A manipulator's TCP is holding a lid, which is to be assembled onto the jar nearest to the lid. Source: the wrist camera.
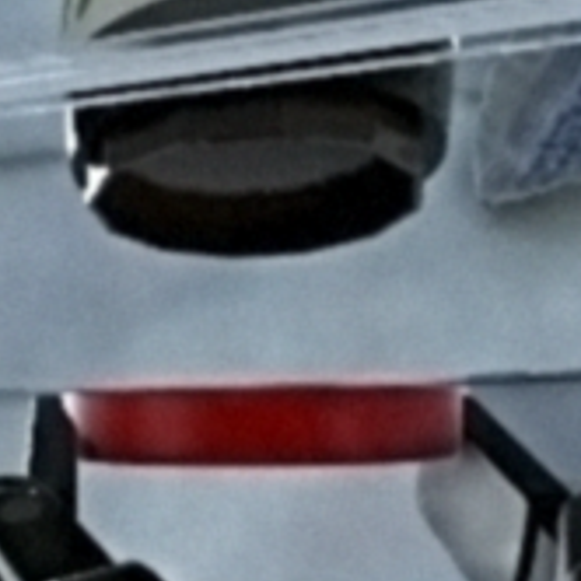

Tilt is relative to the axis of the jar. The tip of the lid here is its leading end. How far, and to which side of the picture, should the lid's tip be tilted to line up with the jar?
2.0° to the right
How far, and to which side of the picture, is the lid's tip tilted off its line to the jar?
2.0° to the left
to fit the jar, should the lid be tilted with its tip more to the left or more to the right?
right
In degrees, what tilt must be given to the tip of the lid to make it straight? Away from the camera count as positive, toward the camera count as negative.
+10.1°
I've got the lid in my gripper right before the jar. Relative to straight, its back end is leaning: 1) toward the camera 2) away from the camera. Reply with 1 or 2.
2
